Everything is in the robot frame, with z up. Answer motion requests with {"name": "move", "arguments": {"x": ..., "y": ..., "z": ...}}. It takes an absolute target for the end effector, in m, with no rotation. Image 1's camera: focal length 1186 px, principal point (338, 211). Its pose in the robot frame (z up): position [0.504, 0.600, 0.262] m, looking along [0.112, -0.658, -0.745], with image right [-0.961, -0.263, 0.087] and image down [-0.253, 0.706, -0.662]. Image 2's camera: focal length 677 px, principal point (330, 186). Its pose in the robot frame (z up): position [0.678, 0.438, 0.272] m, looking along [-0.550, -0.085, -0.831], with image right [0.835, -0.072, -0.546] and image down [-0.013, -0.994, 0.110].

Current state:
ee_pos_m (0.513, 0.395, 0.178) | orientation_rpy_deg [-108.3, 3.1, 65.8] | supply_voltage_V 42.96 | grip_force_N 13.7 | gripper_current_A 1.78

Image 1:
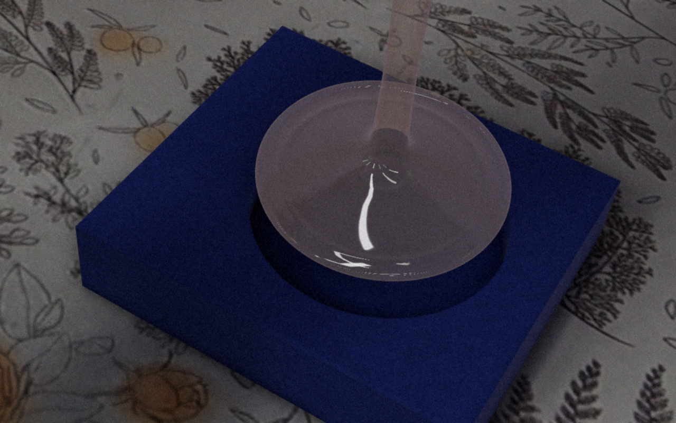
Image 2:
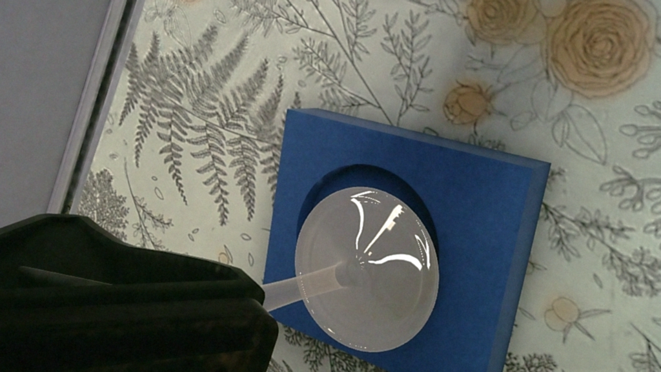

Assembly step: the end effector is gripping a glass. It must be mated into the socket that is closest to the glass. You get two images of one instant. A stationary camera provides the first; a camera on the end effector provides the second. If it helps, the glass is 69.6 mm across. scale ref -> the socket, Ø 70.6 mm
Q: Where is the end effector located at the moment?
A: (0.513, 0.395, 0.178)
